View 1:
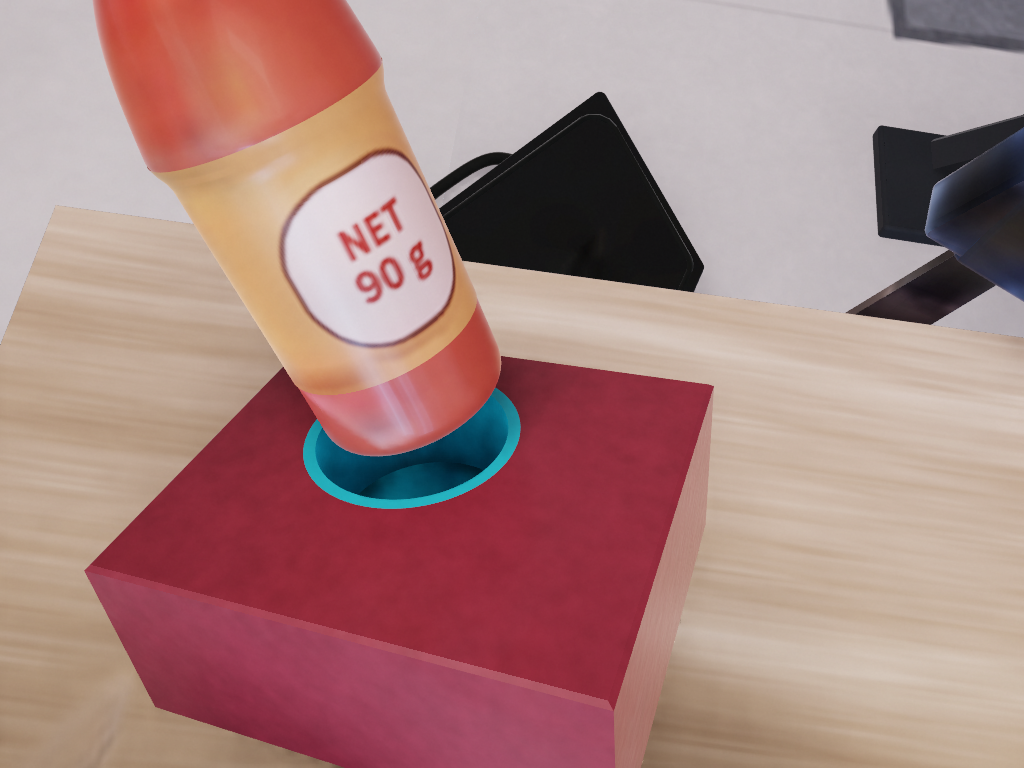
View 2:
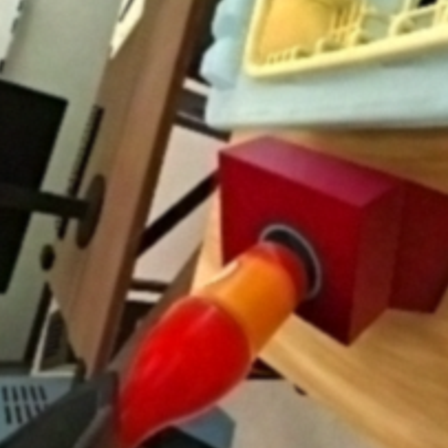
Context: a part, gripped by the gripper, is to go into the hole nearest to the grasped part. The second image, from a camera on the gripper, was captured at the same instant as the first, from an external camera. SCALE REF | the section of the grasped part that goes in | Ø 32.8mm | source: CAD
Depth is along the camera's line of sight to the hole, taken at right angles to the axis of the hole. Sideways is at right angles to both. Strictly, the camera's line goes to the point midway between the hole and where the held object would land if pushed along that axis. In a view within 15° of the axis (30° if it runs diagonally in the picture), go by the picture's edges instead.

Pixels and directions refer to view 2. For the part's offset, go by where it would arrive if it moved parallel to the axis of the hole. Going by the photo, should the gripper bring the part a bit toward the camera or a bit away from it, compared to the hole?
A bit toward the camera, 3 mm.
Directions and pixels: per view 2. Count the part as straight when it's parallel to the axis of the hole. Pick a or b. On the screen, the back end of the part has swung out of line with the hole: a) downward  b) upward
a
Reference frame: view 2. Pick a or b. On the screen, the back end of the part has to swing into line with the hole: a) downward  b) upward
b
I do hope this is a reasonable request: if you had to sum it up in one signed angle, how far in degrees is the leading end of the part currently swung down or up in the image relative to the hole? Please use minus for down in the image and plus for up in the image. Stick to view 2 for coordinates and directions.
+8°
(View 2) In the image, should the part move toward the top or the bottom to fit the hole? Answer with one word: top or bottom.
top
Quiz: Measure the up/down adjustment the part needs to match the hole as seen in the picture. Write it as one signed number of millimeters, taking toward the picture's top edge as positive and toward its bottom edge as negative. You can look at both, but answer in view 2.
+1 mm
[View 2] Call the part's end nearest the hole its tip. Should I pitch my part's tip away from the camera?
No.
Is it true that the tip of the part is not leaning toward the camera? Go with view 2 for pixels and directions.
Yes
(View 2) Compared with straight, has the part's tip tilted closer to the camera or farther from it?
Farther from the camera.
